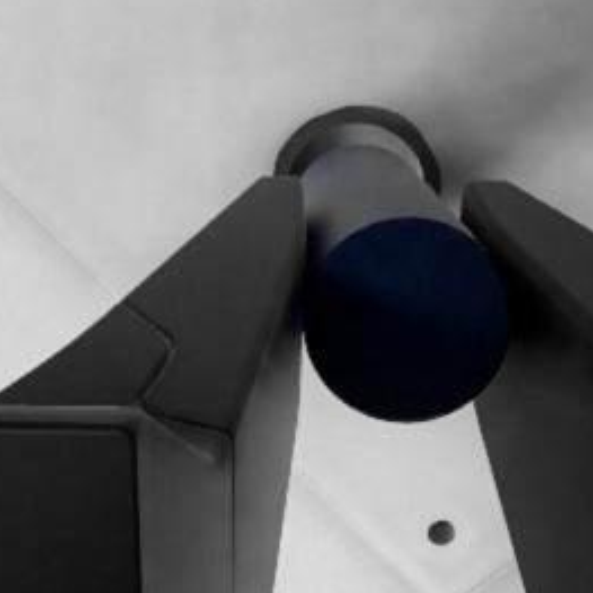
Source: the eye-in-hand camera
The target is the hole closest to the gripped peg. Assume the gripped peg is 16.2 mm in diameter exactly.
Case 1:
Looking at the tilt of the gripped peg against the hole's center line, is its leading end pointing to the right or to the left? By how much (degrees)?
Left, 3°
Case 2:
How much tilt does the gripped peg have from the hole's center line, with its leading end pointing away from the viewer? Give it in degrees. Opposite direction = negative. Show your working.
Leading end at (359,211)
30 mm back along its center line: (384,267)
If it were straight, that would be at (379,322)
The difference has a component of 51.0 px toward the viewer
At about 9.89 px/mm, that's 51.0 / 9.89 = 5.2 mm
Its tail end leans asin(5.2 / 30) = 10° that way, so its leading end points away from the viewer
=> 10
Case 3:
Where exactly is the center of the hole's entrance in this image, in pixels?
(355,189)
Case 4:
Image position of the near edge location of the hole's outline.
(344,123)
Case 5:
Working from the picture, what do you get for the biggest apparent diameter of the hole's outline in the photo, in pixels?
138 px
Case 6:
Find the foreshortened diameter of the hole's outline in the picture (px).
130 px
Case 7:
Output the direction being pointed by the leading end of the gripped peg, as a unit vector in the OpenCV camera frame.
[-0.02, -0.11, 0.99]
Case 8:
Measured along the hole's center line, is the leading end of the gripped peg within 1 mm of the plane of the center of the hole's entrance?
No
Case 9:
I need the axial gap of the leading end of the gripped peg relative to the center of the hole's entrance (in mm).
7.1 mm
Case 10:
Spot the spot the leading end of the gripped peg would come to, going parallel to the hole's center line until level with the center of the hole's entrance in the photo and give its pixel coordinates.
(356,191)
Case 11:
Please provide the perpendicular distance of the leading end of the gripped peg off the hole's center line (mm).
0.2 mm
